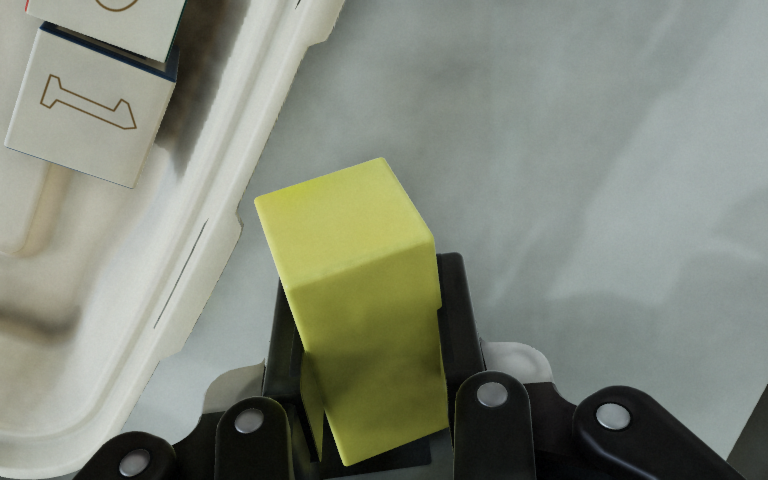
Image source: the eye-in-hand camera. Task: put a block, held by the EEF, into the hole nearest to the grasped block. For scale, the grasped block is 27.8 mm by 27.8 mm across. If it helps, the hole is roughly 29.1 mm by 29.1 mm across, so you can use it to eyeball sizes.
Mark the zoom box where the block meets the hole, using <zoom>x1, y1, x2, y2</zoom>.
<zoom>240, 110, 610, 480</zoom>
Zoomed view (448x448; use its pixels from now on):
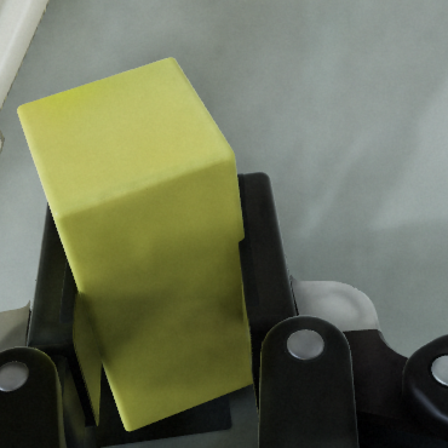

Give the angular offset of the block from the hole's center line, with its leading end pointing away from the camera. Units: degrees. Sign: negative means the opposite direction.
+1

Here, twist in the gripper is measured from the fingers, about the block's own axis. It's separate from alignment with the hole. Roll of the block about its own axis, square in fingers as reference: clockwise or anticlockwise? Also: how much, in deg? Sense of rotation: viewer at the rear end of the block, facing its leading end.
17° anticlockwise

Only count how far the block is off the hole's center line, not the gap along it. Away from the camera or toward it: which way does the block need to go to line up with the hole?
toward

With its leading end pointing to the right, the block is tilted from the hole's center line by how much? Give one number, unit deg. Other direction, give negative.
0

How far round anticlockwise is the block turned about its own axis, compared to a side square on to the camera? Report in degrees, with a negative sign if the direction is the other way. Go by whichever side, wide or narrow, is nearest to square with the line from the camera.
+8

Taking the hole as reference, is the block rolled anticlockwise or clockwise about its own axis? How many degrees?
15° anticlockwise

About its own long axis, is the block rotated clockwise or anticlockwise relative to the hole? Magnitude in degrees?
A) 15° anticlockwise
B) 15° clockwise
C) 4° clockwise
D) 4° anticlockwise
A
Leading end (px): [172, 351]
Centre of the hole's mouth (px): [152, 374]
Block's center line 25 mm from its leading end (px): [153, 272]
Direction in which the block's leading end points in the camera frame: [0.13, 0.73, 0.67]
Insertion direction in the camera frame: [0.13, 0.74, 0.66]
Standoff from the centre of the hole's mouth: 3.6 mm
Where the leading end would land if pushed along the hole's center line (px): [174, 362]
